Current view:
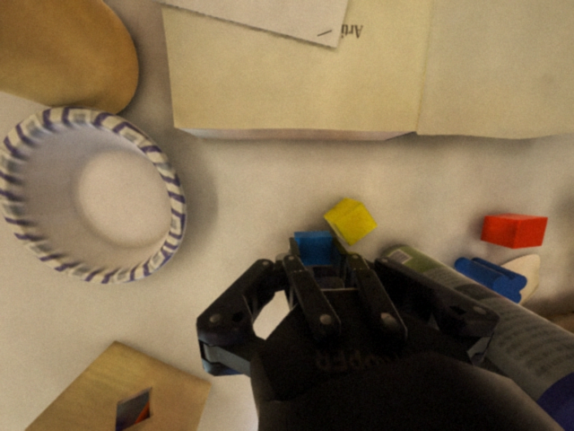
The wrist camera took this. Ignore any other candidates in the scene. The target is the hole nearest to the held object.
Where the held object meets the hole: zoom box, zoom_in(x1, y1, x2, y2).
zoom_in(230, 200, 360, 330)
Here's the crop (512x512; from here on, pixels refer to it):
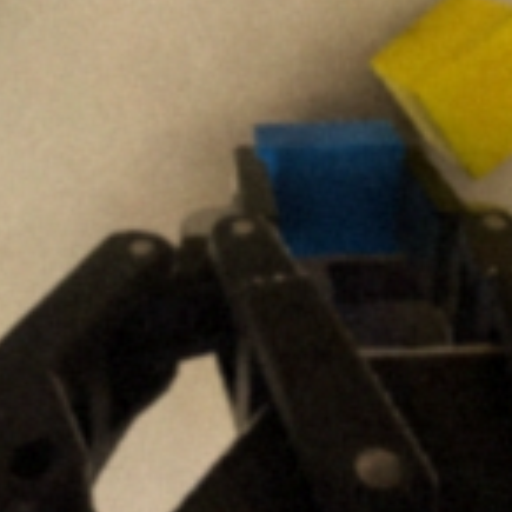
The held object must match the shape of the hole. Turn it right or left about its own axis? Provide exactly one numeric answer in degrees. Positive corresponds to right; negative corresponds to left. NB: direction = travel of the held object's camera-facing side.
1
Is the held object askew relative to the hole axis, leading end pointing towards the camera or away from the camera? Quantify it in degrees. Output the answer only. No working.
4° away
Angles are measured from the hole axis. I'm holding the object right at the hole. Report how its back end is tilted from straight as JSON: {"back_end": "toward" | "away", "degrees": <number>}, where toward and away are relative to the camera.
{"back_end": "toward", "degrees": 4}
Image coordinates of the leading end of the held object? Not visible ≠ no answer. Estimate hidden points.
(324, 240)
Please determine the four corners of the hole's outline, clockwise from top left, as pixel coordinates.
(324, 262), (464, 257), (494, 297), (338, 303)
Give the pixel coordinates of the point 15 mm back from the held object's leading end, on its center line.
(324, 187)
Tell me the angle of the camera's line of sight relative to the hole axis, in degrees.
60
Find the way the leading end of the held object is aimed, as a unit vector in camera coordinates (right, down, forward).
[0.03, 0.96, 0.28]
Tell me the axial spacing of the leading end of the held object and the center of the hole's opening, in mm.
11.5
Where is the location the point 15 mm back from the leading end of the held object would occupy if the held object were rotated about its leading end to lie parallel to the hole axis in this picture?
(324, 185)
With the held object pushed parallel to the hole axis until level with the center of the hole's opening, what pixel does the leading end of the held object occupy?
(323, 281)
